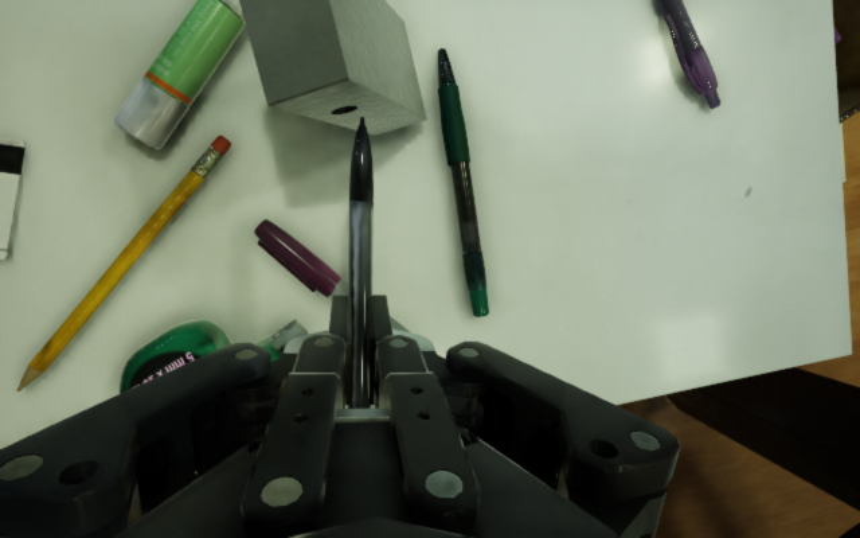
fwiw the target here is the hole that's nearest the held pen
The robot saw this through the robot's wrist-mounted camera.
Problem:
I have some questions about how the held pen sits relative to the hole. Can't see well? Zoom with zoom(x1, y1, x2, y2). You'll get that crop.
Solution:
zoom(250, 50, 410, 210)
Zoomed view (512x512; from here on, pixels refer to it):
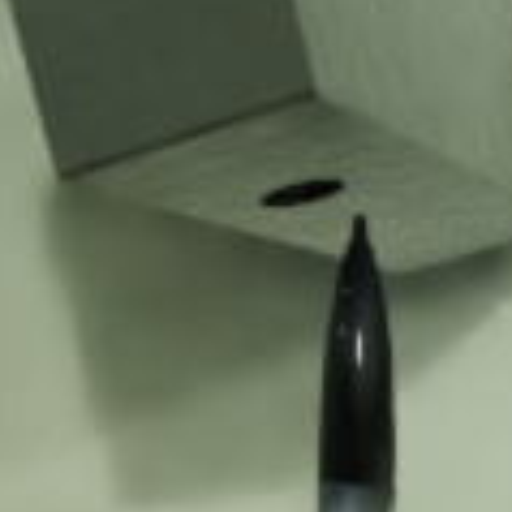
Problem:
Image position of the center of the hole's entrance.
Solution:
(302, 193)
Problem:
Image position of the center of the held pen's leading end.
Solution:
(360, 216)
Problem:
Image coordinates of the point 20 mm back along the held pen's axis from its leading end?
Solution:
(357, 406)
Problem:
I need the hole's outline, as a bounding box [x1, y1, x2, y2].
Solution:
[259, 179, 345, 207]
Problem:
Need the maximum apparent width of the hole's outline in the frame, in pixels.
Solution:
87
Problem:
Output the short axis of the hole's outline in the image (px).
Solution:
21
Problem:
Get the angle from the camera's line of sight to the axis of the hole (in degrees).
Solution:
77.0
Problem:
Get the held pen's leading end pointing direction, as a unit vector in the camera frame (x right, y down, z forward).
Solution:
[0.03, -0.99, -0.10]
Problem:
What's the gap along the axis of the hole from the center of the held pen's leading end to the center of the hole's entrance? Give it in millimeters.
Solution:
6 mm
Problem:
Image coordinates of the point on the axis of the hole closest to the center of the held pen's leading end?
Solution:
(315, 244)
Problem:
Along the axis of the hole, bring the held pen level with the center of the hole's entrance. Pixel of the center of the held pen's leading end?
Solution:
(346, 163)
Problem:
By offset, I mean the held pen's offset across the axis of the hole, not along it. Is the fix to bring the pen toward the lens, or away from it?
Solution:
Away from the lens, 9 mm.
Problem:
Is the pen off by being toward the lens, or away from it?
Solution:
Toward the lens, 9 mm.
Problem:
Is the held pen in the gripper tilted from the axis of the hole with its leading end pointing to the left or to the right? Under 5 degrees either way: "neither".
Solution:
Right
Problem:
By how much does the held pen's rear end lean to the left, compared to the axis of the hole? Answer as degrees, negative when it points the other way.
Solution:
15.1
